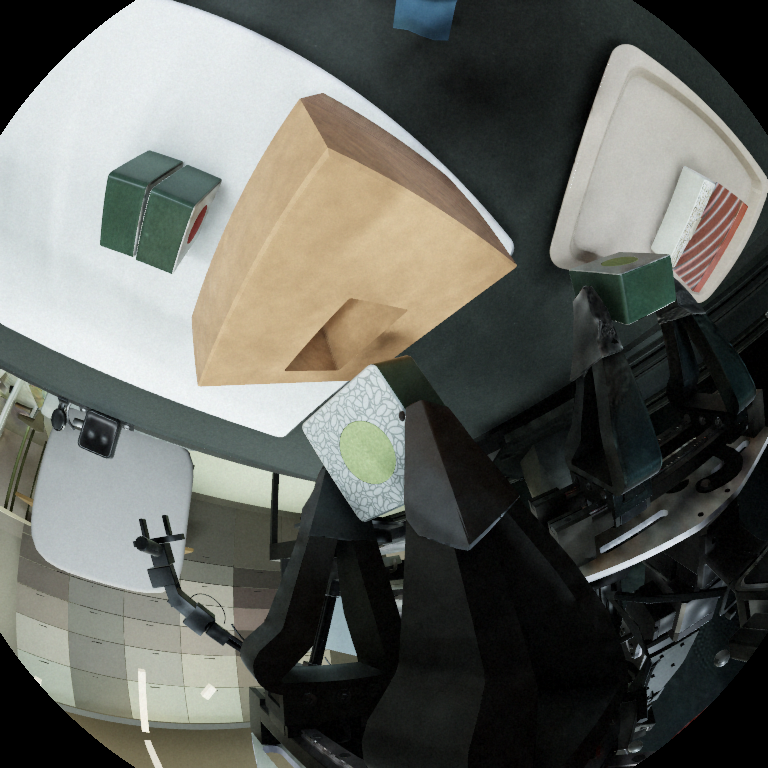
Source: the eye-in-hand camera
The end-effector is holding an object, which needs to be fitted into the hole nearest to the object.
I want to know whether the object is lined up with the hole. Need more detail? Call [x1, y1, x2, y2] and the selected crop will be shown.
[220, 260, 510, 550]
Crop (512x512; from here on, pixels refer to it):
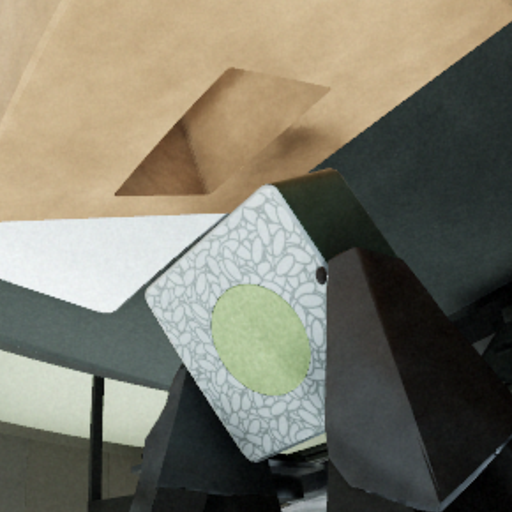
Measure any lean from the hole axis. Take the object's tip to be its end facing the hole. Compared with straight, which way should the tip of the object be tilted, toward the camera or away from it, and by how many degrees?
Away from the camera, 6.6°
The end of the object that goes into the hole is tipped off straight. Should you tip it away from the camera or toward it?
away
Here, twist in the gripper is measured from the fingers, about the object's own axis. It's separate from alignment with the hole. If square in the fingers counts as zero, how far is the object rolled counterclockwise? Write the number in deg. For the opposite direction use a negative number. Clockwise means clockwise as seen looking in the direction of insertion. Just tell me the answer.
-5.0
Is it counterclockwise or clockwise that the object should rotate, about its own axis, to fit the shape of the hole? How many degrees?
5.7° counterclockwise
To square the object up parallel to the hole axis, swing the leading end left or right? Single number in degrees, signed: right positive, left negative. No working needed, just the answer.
+12.8
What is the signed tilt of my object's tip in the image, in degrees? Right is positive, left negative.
-12.8°
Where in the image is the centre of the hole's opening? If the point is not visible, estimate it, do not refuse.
(216, 143)
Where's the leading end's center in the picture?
(234, 229)
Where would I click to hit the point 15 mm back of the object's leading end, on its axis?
(280, 302)
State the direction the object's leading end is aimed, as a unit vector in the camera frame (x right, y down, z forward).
[-0.54, -0.83, 0.15]
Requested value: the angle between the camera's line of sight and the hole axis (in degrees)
63.6
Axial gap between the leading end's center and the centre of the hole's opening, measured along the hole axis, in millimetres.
16.8 mm
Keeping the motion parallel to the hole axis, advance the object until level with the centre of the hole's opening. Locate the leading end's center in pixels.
(206, 147)
